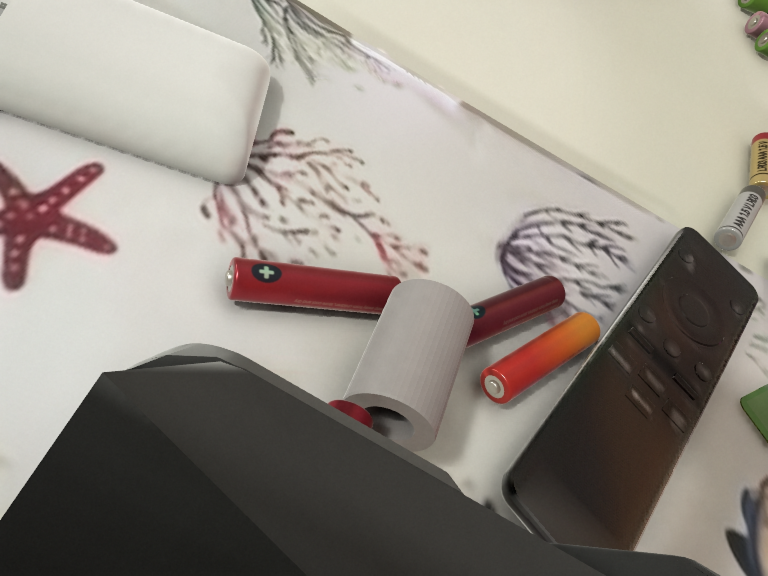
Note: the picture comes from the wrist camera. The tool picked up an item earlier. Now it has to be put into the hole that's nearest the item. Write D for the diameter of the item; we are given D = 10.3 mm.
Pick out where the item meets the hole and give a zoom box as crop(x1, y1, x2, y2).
crop(240, 290, 440, 490)
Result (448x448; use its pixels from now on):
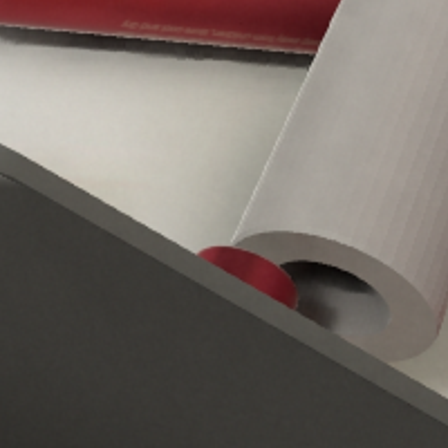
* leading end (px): (251, 266)
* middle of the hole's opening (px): (329, 299)
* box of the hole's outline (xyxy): [269, 260, 391, 336]
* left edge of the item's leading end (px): (198, 243)
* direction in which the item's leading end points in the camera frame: [0.32, -0.71, 0.62]
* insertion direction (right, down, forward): [0.33, -0.70, 0.63]
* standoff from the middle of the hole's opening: 2.1 mm
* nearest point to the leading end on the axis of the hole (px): (321, 319)
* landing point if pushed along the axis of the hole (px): (259, 246)
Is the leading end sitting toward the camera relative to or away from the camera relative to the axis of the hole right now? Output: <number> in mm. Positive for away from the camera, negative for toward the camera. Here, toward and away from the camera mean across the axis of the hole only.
-4.0
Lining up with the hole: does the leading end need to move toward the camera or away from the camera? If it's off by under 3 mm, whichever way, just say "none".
away
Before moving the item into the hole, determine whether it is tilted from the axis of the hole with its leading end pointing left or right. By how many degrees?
0°
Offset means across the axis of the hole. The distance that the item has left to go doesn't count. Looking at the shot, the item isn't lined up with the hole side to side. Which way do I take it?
Right
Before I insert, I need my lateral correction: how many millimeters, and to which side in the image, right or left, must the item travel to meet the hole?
7.6 mm, right
